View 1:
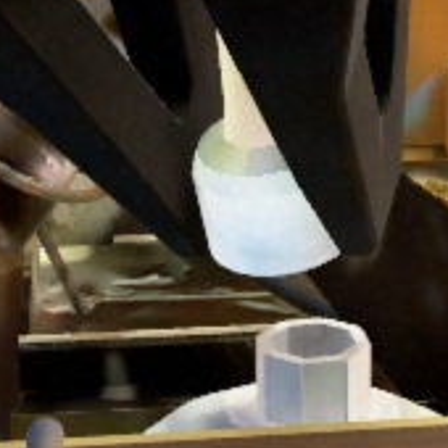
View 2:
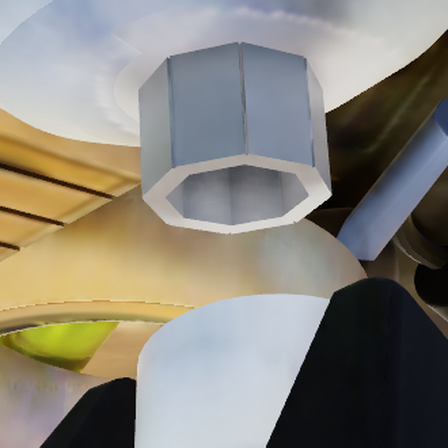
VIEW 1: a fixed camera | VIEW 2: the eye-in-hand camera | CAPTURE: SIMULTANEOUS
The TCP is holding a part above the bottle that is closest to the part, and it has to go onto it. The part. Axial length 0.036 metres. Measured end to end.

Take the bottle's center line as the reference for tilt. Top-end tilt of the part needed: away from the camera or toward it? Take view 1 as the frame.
The top end needs tilting 11° away from the camera.

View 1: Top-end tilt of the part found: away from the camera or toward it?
The top end is tilted 11° toward the camera.

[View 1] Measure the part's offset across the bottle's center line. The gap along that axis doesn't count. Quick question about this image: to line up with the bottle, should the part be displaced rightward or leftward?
It should be displaced rightward.

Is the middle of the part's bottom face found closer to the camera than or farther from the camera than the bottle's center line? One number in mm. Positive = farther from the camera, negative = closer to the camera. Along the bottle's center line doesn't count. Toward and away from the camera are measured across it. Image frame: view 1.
-0.4

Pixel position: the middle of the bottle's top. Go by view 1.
[313, 340]

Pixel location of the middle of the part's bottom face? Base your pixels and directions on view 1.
[286, 231]

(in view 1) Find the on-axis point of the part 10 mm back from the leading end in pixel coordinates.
[268, 150]

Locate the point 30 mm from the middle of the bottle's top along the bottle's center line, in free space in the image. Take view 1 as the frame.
[311, 73]

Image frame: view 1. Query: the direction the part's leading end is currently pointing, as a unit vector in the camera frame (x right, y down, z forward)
[0.16, 0.81, 0.56]

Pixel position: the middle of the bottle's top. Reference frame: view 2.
[237, 196]

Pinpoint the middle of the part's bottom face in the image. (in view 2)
[272, 370]

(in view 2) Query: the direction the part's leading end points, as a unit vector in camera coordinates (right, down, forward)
[-0.03, -0.84, 0.54]

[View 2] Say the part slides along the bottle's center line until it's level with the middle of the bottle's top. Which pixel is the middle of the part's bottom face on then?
[260, 180]

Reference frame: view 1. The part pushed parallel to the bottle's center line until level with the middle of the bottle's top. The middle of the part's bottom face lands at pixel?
[287, 342]
